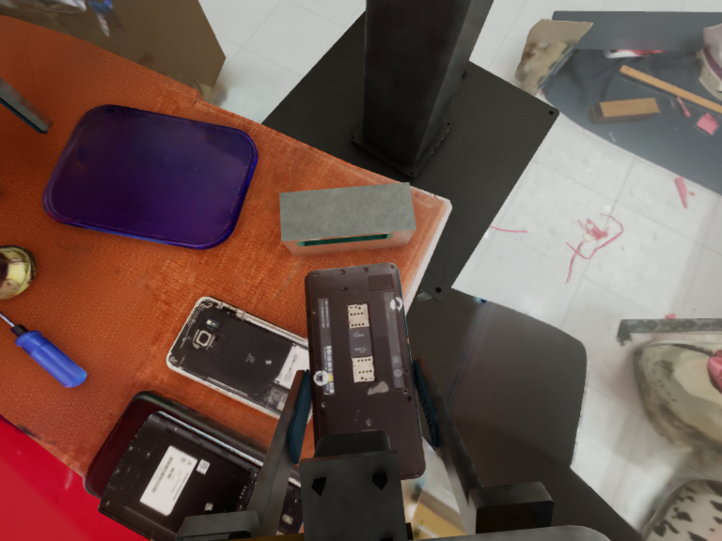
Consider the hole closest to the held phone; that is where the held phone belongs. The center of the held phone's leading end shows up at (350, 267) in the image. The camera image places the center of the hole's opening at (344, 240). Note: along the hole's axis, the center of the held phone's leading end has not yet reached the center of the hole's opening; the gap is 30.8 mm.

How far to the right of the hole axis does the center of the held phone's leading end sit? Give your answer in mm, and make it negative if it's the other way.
+2.9
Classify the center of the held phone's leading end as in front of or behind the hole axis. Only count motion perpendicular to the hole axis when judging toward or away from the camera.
in front
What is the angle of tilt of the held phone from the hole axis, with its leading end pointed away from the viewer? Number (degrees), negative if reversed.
-0.1
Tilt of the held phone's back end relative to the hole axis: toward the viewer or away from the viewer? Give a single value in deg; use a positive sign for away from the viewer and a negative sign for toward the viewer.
+0.1
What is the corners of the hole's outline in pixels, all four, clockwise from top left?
(300, 241), (388, 233), (386, 238), (303, 246)
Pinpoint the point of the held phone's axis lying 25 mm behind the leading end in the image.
(354, 299)
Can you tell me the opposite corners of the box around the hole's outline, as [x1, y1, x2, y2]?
[300, 233, 388, 246]
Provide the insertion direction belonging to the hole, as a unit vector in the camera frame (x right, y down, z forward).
[-0.10, -0.97, 0.21]
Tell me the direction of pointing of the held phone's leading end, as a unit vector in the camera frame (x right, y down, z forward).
[-0.11, -0.97, 0.21]
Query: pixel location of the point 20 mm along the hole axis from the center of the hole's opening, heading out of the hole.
(346, 261)
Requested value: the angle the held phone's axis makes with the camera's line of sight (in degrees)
77.1
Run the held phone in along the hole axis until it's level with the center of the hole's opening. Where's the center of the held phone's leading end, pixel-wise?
(347, 230)
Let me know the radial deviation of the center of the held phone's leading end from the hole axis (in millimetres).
23.8
